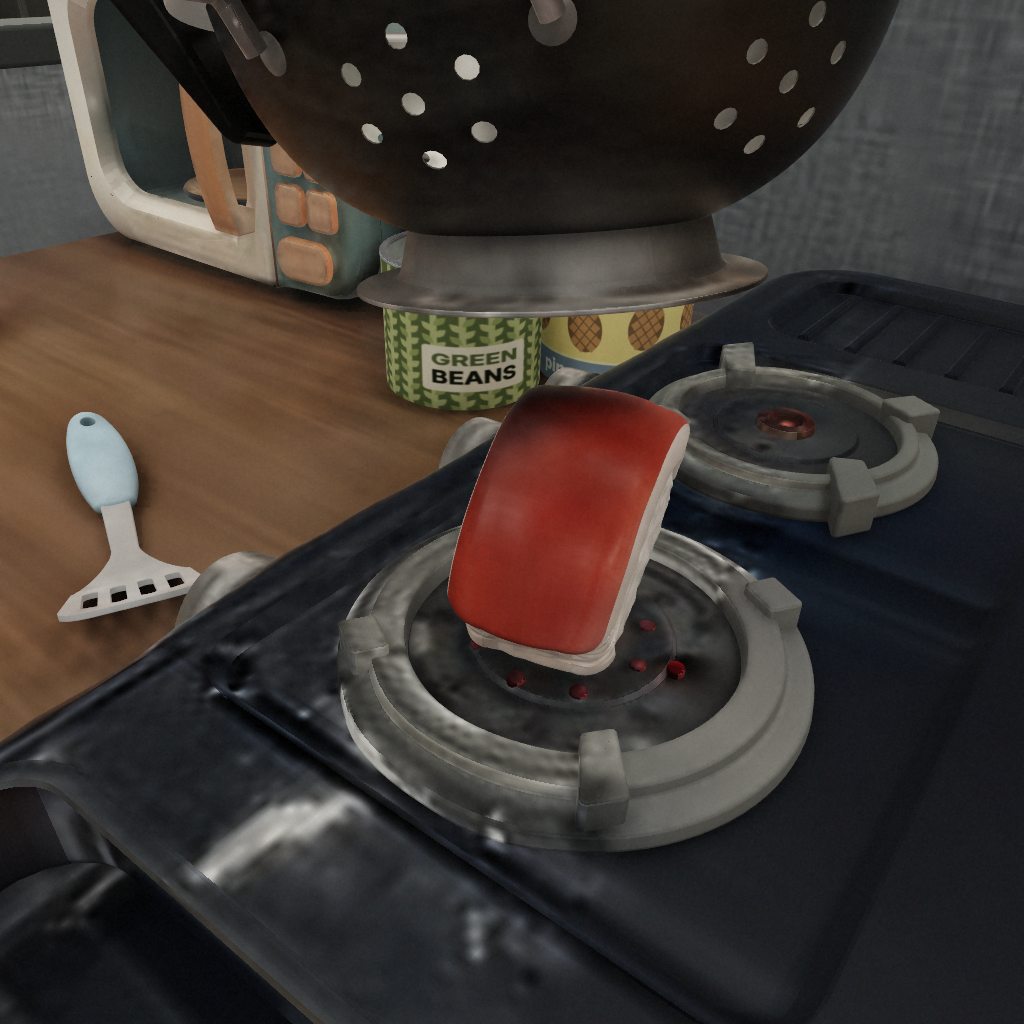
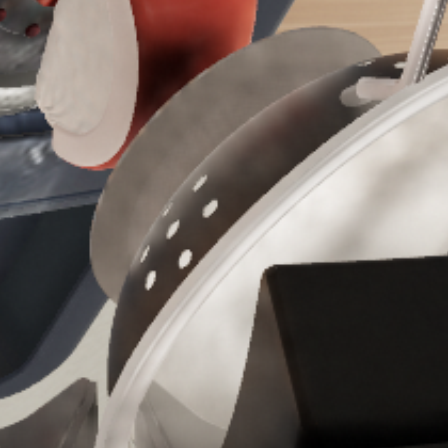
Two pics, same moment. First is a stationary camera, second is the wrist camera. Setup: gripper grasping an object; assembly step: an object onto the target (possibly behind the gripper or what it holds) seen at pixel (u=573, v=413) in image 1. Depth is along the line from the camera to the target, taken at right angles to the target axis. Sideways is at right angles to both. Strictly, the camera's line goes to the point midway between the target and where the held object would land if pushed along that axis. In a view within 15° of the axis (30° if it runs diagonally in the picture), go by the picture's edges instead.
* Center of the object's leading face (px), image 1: (559, 280)
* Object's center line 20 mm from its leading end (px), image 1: (554, 136)
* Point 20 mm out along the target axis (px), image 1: (580, 292)
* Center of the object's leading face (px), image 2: (249, 180)
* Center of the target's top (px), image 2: (188, 100)
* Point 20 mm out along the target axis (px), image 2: (260, 174)
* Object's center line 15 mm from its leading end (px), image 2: (303, 235)
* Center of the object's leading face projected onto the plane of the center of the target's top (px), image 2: (173, 101)
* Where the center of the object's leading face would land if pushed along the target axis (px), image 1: (553, 405)

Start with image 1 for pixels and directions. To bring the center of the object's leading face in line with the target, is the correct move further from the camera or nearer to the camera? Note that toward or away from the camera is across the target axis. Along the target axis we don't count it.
Nearer

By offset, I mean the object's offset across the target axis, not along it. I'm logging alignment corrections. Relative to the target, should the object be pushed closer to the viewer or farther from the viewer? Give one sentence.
It should be pushed closer to the viewer.

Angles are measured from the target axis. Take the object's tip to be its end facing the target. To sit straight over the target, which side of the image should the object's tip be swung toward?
Left

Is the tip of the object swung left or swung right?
It's swung right.

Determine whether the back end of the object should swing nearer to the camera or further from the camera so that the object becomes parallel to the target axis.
Nearer

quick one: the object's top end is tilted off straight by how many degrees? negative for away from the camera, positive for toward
-10.2°
